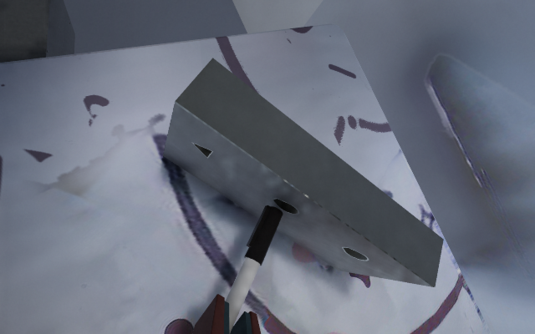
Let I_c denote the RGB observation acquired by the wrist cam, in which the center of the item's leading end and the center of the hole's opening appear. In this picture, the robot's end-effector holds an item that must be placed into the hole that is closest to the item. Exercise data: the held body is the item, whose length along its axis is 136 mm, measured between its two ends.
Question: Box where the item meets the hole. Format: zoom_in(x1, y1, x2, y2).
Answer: zoom_in(220, 190, 330, 300)
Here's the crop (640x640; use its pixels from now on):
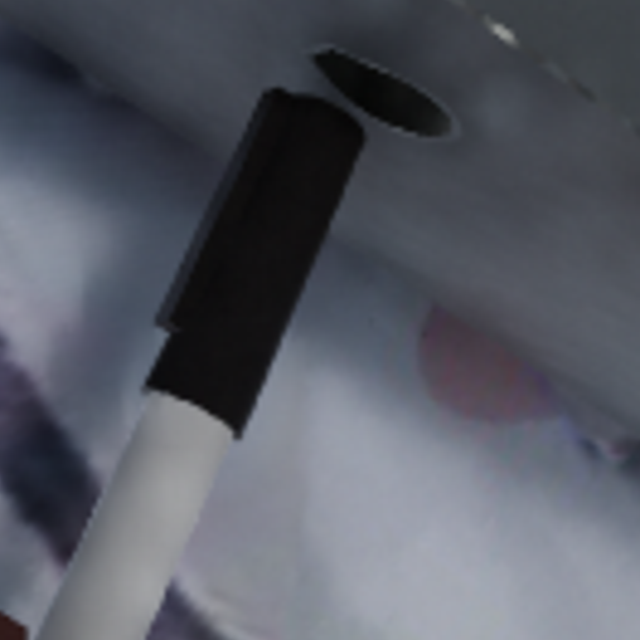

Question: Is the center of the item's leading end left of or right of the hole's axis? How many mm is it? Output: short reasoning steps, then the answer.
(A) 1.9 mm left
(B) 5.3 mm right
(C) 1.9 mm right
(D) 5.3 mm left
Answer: Leading end at (319, 110), hole at (381, 95)
Gap along the axis ≈ 4.0 mm
Pushed straight in, it lands at (335, 78)
Its miss has a component of 48.9 px left
Scale that way ≈ 9.26 px/mm
Offset = 48.9 / 9.26 = 5.3 mm
=> D

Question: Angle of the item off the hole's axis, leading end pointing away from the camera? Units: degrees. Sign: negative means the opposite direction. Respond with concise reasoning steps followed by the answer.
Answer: If it were straight, the item would be seen about 72° from end-on
It's seen about 68° from end-on
Its back end leans 72 - 68 = 4° towards the camera, so its leading end points away from the camera
=> 4

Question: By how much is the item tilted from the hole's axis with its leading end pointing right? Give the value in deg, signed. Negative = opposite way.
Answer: -2
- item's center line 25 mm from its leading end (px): (221, 324)
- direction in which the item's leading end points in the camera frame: [0.41, -0.77, 0.49]
